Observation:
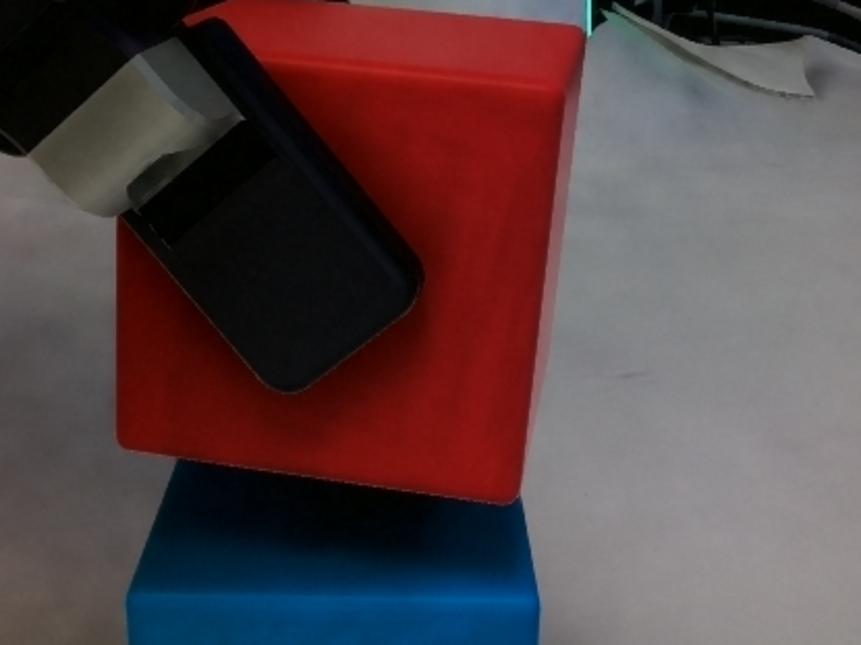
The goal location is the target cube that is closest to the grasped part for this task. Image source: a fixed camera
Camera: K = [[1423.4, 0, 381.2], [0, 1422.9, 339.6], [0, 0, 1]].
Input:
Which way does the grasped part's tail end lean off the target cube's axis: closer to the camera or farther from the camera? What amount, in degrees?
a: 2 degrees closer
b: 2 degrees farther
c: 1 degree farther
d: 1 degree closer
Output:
a
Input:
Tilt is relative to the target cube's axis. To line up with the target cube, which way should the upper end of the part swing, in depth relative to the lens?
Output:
Away from the lens
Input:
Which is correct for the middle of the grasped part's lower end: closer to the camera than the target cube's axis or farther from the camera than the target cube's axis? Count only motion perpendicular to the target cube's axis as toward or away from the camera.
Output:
farther
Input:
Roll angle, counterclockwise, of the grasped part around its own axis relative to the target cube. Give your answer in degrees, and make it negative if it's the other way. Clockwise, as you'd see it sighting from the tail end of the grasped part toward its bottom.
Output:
-9
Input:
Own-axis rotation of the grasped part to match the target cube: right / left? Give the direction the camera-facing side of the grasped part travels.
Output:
right
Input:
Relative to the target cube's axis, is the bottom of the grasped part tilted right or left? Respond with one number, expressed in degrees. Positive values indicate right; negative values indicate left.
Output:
-4
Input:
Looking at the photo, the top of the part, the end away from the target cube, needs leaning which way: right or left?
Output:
left
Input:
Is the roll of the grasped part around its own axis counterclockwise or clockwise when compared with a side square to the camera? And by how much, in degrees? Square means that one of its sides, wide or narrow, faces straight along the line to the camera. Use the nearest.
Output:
10 degrees clockwise
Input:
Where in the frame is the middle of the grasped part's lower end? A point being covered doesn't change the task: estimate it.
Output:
(351, 404)
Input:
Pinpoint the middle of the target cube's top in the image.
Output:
(340, 506)
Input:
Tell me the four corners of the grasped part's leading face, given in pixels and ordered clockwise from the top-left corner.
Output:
(227, 322), (547, 363), (516, 512), (111, 453)
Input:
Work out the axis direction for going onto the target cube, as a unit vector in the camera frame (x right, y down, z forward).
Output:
[-0.01, 0.95, 0.32]
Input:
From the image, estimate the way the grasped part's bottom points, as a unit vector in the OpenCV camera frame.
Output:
[-0.07, 0.94, 0.35]
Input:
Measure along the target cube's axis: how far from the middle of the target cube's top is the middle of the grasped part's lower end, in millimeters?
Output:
13.8 mm
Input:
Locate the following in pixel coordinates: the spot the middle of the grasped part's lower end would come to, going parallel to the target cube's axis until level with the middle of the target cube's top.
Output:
(351, 497)
